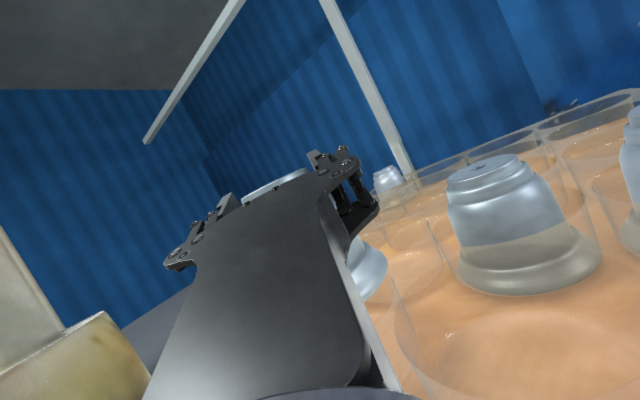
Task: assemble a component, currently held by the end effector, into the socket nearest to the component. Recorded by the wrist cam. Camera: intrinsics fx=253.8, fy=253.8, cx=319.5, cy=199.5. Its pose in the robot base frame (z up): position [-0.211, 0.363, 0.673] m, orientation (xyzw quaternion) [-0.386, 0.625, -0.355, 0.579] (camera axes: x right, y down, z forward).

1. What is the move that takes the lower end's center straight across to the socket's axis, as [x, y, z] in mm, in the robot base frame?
[6.7, 5.8, 0.0]
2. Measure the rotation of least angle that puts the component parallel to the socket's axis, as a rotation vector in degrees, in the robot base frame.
[0, 0, 0]
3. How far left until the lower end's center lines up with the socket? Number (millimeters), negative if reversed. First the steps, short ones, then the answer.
Lower end at (327, 287), socket at (330, 306)
Gap along the axis ≈ 16.7 mm
Pushed straight in, it lands at (337, 307)
Its miss has a component of 6.6 px right
Scale that way ≈ 1.39 px/mm
Offset = 6.6 / 1.39 = 4.7 mm
Answer: 4.7
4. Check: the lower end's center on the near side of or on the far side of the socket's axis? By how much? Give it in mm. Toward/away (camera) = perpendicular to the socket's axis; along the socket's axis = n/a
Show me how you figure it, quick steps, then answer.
Lower end at (327, 287), socket at (330, 306)
Gap along the axis ≈ 16.7 mm
Pushed straight in, it lands at (337, 307)
Its miss has a component of 4.9 px to the near side
Scale that way ≈ 0.65 px/mm
Offset = 4.9 / 0.65 = 7.5 mm
Answer: near side, 7.5 mm
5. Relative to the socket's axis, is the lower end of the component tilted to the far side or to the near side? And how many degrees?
0°
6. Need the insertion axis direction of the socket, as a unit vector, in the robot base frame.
[0.00, 0.00, -1.00]
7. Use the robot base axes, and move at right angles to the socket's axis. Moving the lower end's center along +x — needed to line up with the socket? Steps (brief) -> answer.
Move right ≈ -4.7 mm, along [0.15, -0.99, 0.00]
Move to the far side ≈ 7.5 mm, along [0.99, 0.15, 0.00]
x: -4.7 × 0.15 + 7.5 × 0.99 = 6.7 mm
Answer: yes
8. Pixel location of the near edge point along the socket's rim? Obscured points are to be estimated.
(349, 345)
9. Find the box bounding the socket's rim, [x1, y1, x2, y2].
[268, 268, 394, 364]
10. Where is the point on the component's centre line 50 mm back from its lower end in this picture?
(295, 224)
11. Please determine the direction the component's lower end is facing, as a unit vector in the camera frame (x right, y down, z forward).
[0.45, 0.89, 0.09]
